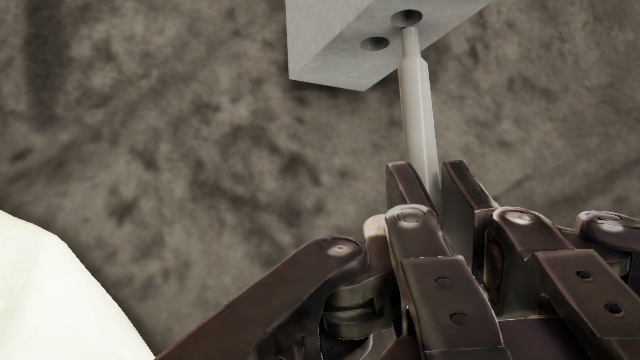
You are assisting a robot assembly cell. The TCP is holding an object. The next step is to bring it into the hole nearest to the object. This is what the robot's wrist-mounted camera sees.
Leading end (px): (409,31)
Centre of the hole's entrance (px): (406,18)
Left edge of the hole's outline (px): (389,21)
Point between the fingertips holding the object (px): (426,196)
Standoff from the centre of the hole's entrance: 1.5 mm
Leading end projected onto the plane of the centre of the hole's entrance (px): (408,27)
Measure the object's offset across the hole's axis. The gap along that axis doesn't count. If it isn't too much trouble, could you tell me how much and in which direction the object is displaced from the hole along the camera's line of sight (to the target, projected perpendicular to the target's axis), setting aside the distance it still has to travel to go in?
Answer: 6.2 mm away from the camera
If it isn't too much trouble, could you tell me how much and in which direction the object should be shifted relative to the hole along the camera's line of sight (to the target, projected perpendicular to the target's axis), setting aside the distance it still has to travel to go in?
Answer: 6.2 mm toward the camera
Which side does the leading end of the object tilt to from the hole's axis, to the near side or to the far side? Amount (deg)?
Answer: Near side, 1°
